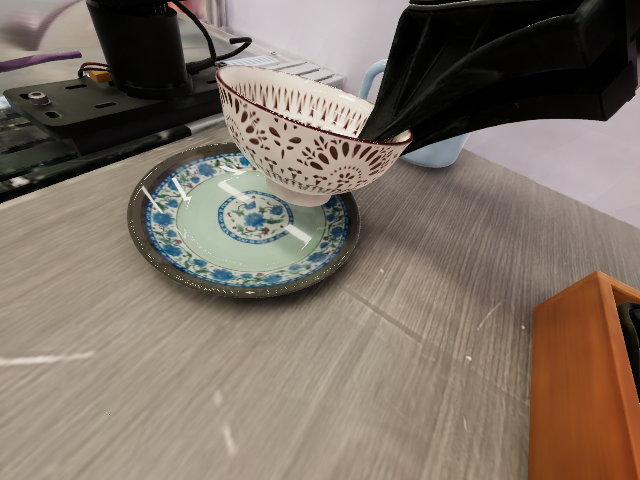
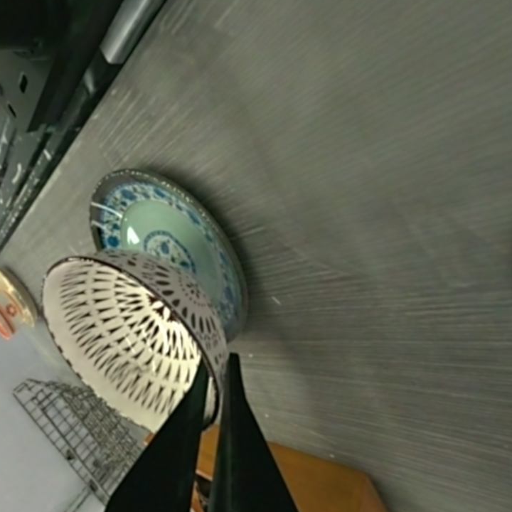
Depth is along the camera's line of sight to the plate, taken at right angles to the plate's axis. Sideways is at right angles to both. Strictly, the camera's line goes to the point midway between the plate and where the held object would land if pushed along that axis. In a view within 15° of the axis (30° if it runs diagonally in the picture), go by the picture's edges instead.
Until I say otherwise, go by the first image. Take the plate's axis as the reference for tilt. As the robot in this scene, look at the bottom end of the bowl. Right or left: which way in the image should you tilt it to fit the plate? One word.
right
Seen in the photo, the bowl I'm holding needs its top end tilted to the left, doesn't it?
Yes
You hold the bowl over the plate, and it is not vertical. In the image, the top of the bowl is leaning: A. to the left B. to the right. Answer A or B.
B
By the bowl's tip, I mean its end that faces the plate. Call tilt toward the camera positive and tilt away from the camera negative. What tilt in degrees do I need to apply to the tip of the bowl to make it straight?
-8°
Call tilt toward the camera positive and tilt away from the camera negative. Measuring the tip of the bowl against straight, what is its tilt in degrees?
+8°
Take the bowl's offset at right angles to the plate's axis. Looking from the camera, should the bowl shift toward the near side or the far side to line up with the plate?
Near side
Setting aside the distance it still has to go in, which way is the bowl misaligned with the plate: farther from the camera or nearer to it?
Farther
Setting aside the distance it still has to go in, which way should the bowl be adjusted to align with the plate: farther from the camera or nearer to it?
Nearer
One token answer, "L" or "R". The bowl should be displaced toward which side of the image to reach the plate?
L
